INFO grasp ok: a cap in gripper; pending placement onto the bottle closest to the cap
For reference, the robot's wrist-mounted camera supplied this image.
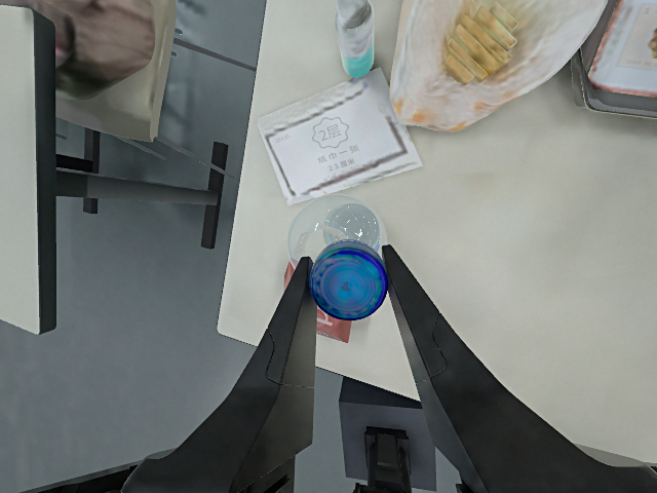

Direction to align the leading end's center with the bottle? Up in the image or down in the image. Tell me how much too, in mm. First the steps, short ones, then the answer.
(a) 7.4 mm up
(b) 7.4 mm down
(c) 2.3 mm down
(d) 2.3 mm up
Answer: Leading end at [348, 272], bottle at [320, 253]
Gap along the axis ≈ 5.0 mm
Pushed straight on, it lands at [349, 270]
Its miss has a component of 14.9 px down in the image
Scale that way ≈ 2.0 px/mm
Offset = 14.9 / 2.0 = 7.4 mm
Answer: a
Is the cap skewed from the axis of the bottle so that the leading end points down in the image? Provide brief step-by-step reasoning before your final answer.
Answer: Leading end at [348, 272]
10 mm back along its center line: [348, 281]
If it were straight, that would be at [346, 279]
The difference has a component of 2.2 px down in the image
At about 2.31 px/mm, that's 2.2 / 2.31 = 1.0 mm
Its tail end leans asin(1.0 / 10) = 6° that way, so its leading end points up in the image
Answer: No
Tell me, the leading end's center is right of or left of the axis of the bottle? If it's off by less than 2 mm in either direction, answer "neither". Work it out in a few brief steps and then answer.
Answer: Leading end at [348, 272], bottle at [320, 253]
Gap along the axis ≈ 5.0 mm
Pushed straight on, it lands at [349, 270]
Its miss has a component of 29.7 px right
Scale that way ≈ 2.02 px/mm
Offset = 29.7 / 2.02 = 14.7 mm
Answer: Right
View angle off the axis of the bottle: 17 degrees
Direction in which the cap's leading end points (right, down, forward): [0.12, -0.25, 0.96]
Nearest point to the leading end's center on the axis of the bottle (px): [317, 255]
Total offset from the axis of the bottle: 16.5 mm
